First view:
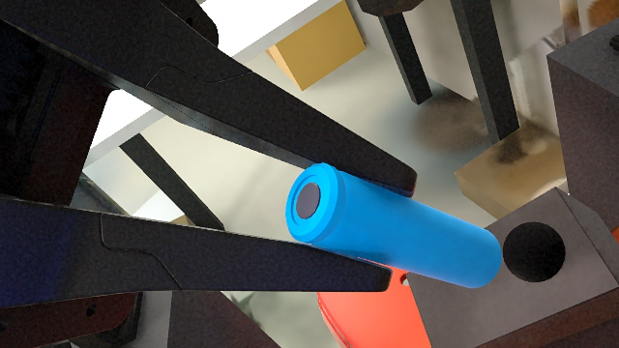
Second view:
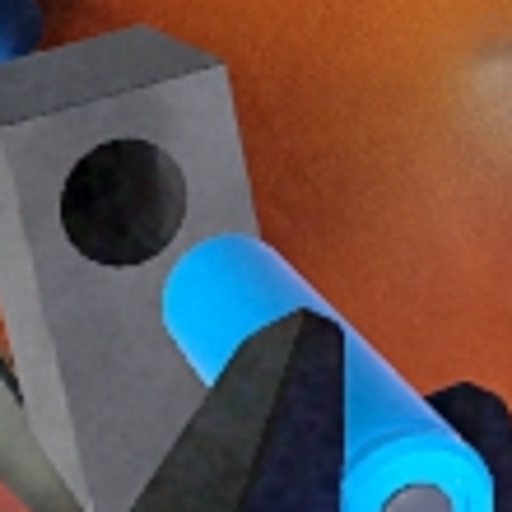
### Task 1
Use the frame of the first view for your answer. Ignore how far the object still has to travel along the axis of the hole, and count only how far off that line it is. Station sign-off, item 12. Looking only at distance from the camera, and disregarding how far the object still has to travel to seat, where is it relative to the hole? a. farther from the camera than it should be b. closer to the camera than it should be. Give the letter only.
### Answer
a
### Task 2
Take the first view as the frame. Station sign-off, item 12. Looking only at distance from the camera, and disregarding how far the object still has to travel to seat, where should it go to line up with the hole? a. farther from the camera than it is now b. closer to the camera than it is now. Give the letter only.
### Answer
b
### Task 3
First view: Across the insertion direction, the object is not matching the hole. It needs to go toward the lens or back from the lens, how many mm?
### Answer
Toward the lens, 2 mm.
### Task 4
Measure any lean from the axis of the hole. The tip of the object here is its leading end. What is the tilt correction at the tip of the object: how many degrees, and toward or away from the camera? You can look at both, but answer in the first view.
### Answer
4.7° away from the camera
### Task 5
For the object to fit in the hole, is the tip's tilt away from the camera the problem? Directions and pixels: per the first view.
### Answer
No
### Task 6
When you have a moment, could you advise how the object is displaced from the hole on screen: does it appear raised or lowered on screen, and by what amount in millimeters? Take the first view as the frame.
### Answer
Lowered, 6 mm
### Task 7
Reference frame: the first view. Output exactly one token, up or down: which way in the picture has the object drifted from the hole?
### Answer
down
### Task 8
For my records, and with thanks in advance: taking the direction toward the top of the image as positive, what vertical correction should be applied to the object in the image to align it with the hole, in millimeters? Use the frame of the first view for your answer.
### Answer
+6 mm
